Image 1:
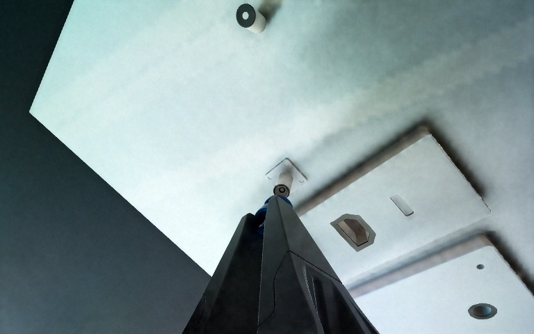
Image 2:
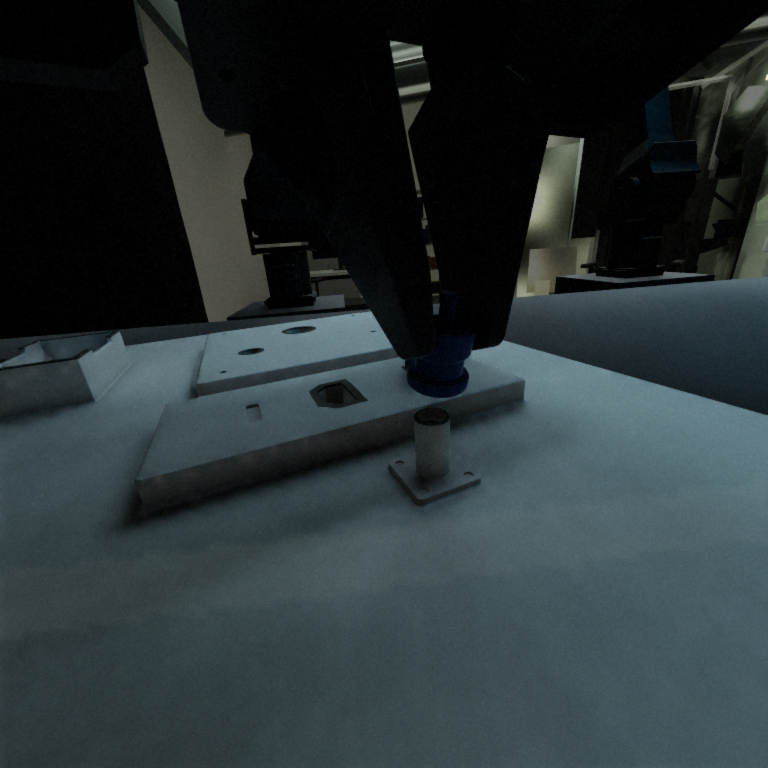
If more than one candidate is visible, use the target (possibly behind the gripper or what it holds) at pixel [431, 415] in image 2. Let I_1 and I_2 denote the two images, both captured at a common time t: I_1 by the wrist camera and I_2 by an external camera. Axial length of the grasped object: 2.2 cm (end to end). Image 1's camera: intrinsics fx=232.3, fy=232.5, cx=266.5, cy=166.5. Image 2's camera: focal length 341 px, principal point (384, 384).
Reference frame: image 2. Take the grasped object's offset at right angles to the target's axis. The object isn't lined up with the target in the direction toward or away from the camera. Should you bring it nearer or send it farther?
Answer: Nearer
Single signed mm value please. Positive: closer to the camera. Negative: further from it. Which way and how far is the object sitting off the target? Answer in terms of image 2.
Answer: -5.5
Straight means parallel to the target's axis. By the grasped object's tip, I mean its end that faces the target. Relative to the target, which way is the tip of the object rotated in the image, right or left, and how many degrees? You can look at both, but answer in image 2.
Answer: Left, 7 degrees
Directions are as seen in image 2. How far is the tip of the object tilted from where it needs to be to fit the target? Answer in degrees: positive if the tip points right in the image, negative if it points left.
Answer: -7°
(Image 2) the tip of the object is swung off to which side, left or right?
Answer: left
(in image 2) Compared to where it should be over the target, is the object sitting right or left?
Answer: right
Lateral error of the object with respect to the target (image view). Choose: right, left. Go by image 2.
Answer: Right
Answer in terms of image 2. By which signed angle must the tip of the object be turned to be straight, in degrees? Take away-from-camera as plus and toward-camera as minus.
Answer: -9°
